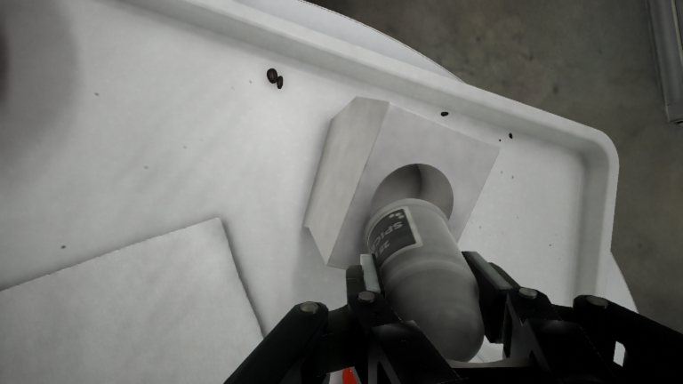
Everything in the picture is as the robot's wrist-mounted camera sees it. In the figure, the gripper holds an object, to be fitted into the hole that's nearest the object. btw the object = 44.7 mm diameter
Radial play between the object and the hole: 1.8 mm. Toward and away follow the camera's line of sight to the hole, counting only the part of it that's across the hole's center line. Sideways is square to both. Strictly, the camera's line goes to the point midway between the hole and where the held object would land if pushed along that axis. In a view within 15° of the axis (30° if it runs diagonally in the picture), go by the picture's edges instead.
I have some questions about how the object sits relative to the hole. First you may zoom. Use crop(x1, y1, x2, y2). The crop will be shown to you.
crop(320, 84, 620, 384)
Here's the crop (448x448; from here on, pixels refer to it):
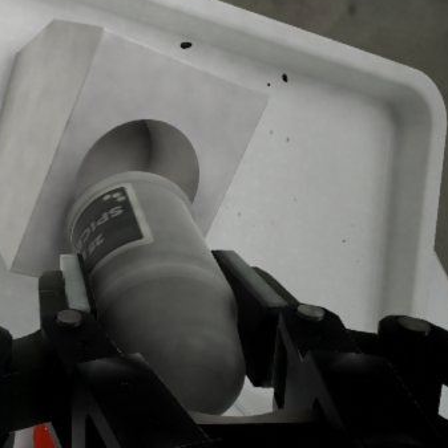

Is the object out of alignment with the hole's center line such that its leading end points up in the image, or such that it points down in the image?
up

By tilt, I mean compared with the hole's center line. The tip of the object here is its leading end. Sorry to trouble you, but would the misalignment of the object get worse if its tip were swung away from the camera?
Yes

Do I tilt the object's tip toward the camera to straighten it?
Yes.

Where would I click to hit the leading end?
x=128, y=227

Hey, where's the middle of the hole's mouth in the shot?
x=138, y=185

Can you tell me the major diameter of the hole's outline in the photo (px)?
136 px

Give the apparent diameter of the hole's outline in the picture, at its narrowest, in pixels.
115 px

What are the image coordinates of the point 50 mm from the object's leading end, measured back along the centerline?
x=163, y=326

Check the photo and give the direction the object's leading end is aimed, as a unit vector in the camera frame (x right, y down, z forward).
[-0.02, -0.40, 0.91]

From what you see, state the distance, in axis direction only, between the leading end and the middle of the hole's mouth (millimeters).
7.6 mm

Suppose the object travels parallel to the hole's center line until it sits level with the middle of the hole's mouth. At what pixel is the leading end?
x=119, y=218

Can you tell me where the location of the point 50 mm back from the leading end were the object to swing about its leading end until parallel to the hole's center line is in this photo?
x=210, y=305
